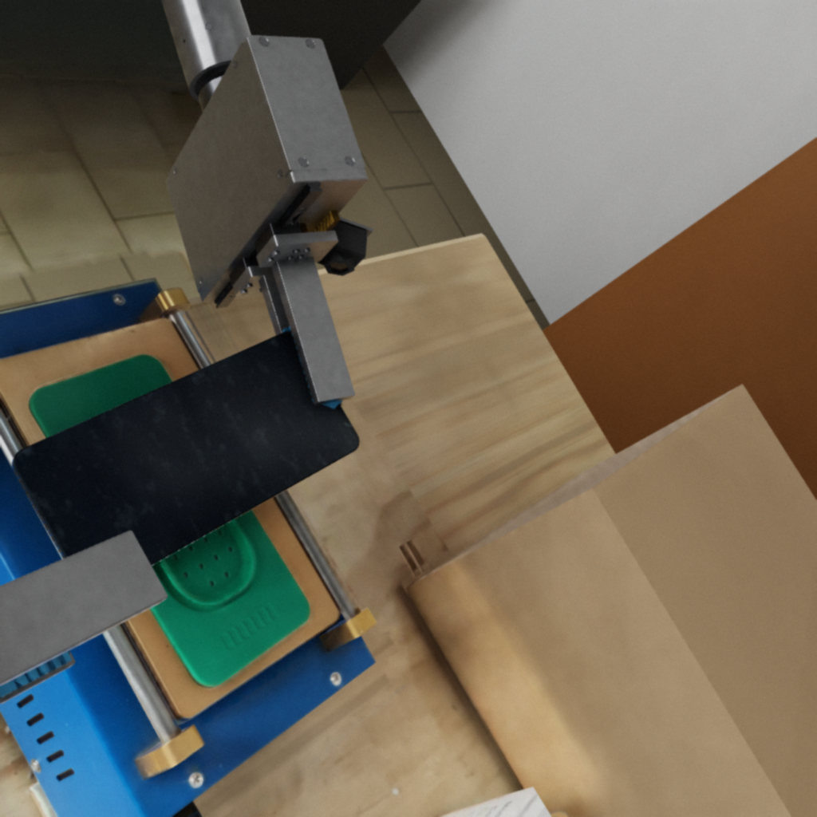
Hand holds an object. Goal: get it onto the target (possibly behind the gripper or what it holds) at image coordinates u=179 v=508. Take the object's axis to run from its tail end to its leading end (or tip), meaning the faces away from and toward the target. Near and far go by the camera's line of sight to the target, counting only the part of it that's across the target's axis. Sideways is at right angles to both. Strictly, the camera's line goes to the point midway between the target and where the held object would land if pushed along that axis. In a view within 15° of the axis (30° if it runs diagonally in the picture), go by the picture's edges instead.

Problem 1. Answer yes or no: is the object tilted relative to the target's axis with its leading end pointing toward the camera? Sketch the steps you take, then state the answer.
If it were straight, the object would be seen about 39° from end-on
It's seen about 25° from end-on
Its tail end leans 39 - 25 = 14° toward the camera, so its leading end points away from the camera
=> No
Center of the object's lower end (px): [199, 452]
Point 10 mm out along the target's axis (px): [188, 500]
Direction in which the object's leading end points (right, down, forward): [-0.48, 0.32, 0.82]
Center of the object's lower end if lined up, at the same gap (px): [213, 480]
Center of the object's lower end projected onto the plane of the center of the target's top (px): [166, 481]
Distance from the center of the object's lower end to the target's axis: 15.4 mm
